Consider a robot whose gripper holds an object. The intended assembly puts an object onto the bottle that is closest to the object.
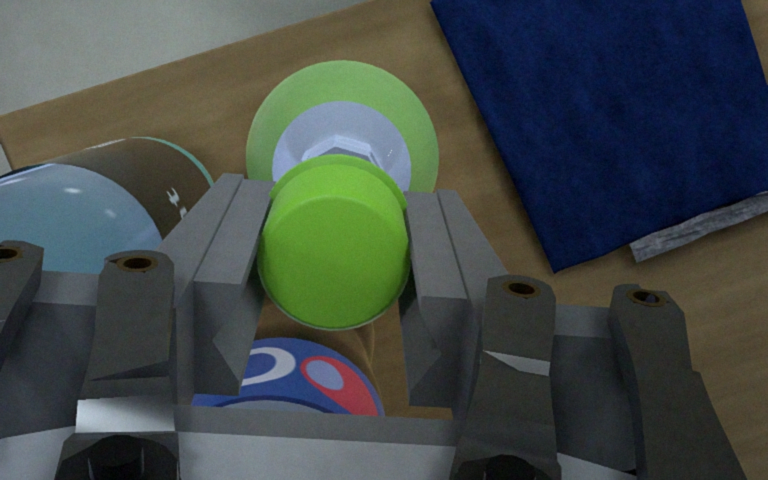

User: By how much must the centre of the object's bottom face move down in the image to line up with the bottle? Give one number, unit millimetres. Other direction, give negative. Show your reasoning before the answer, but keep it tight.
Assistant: Leading end at (336, 227), bottle at (340, 189)
Gap along the axis ≈ 42.4 mm
Pushed straight on, it lands at (339, 195)
Its miss has a component of 5.9 px down in the image
Scale that way ≈ 3.59 px/mm
Offset = 5.9 / 3.59 = 1.6 mm
So: -1.6
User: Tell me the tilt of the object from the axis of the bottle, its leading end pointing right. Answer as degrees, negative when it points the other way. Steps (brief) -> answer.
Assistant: Leading end at (336, 227)
20 mm back along its center line: (334, 259)
If it were straight, that would be at (335, 248)
The difference has a component of 0.9 px left
At about 5.12 px/mm, that's 0.9 / 5.12 = 0.2 mm
Its rear end leans asin(0.2 / 20) = 1° that way, so its leading end points right
So: 1
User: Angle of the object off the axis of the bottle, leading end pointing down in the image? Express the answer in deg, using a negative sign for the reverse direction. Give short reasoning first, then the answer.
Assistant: Leading end at (336, 227)
20 mm back along its center line: (334, 259)
If it were straight, that would be at (335, 248)
The difference has a component of 11.8 px down in the image
At about 4.96 px/mm, that's 11.8 / 4.96 = 2.4 mm
Its rear end leans asin(2.4 / 20) = 7° that way, so its leading end points up in the image
So: -7
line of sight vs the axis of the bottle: 9°
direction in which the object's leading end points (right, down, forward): [-0.03, -0.34, 0.94]
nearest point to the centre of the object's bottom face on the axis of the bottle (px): (338, 219)
